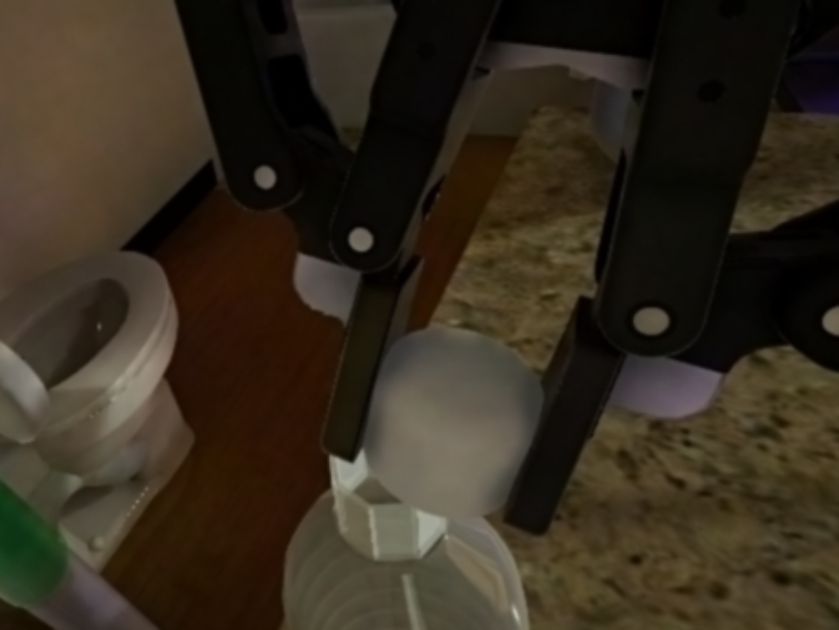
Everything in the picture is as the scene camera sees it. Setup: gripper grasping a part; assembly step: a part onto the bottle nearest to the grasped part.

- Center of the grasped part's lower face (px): [438, 451]
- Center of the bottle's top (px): [384, 462]
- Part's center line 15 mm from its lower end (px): [454, 401]
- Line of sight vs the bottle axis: 36°
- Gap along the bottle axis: 5.2 mm
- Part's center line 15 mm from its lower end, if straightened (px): [437, 399]
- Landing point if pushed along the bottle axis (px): [438, 467]

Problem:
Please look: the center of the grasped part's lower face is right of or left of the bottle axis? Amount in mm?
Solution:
10.3 mm right

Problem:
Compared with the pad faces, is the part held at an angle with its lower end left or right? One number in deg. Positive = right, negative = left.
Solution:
0

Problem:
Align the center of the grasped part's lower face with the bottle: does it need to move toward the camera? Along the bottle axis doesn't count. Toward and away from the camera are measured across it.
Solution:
No

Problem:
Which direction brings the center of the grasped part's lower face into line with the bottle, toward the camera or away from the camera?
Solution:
Away

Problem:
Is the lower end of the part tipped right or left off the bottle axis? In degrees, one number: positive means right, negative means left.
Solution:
-11
